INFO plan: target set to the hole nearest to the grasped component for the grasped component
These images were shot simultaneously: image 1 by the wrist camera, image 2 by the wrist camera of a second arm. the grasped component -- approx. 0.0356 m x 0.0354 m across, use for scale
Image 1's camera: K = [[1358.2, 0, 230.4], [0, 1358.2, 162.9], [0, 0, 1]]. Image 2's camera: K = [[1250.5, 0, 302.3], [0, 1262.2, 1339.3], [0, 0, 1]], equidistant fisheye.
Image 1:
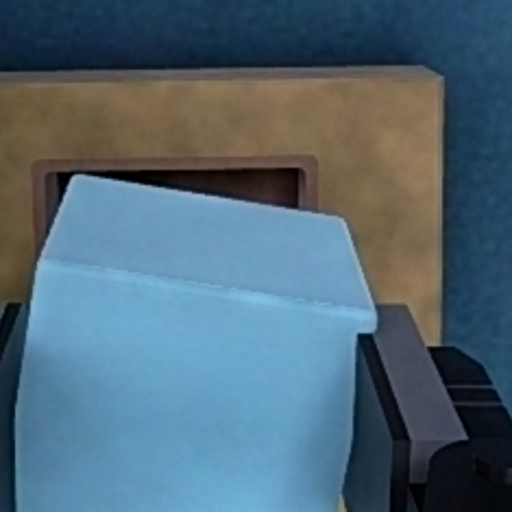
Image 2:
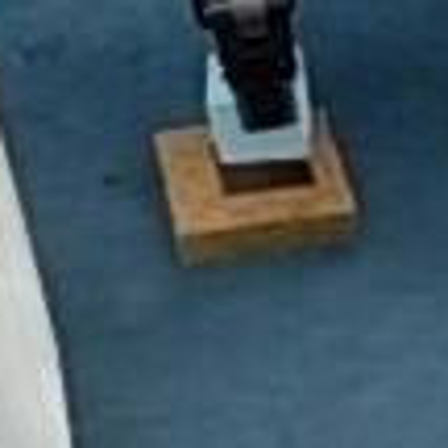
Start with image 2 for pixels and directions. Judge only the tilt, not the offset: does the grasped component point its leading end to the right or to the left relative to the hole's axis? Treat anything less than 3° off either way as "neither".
right
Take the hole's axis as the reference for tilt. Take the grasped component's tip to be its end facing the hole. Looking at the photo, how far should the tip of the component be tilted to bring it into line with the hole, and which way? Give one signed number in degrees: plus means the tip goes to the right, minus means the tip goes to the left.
-5°
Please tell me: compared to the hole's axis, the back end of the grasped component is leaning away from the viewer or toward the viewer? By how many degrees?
toward, 1°
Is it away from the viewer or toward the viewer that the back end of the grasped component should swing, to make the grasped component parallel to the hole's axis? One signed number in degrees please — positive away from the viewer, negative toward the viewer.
1
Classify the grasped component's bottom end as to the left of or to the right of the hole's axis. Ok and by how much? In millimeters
right, 1.7 mm
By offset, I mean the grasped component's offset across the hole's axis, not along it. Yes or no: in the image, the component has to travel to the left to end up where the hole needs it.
Yes
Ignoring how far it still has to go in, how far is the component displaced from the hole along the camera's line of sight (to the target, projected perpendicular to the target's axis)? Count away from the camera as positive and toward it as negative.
-1.5 mm
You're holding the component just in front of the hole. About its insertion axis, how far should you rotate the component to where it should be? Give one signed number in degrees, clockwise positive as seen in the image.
-11°
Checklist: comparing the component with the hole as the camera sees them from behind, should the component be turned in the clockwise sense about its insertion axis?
No
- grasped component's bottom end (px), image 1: x=187, y=322
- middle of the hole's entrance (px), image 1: x=177, y=296
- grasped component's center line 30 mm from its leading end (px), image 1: x=182, y=418
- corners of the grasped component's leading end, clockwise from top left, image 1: x=72, y=171, x=345, y=216, x=295, y=464, x=34, y=424
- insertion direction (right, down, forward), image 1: [-0.02, -0.16, 0.99]
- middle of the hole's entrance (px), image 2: x=262, y=163
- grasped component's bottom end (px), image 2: x=265, y=134
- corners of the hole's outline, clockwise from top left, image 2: x=211, y=144, x=298, y=132, x=315, y=184, x=225, y=196
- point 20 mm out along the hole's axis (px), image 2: x=260, y=131
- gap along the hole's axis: 19.5 mm
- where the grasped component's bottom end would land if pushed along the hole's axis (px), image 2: x=267, y=165
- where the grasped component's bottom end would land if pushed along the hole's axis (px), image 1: x=189, y=285
